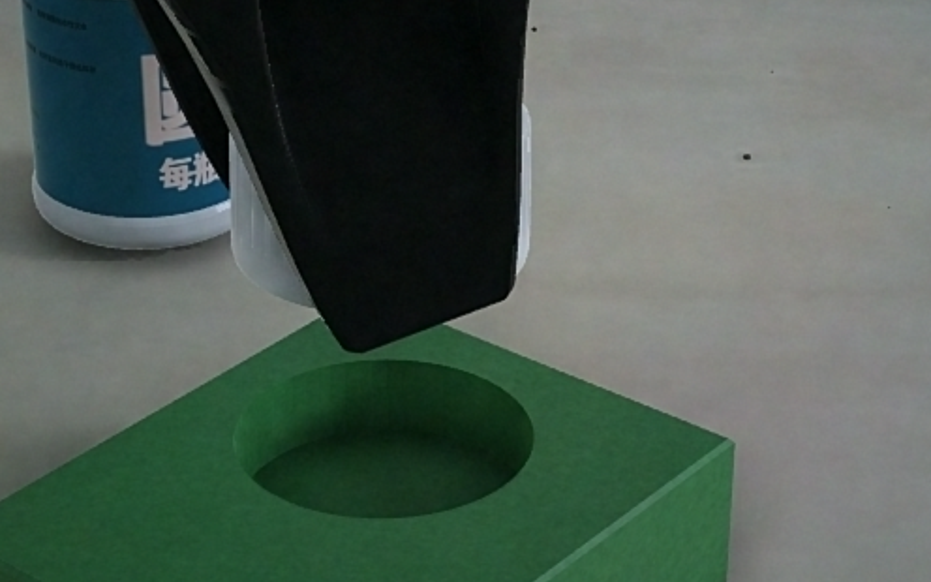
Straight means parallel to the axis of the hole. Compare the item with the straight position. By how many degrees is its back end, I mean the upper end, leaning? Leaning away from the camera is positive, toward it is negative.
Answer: +2°
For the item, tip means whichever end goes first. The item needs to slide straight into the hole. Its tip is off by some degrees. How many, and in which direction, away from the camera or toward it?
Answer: 2 degrees, toward the camera.
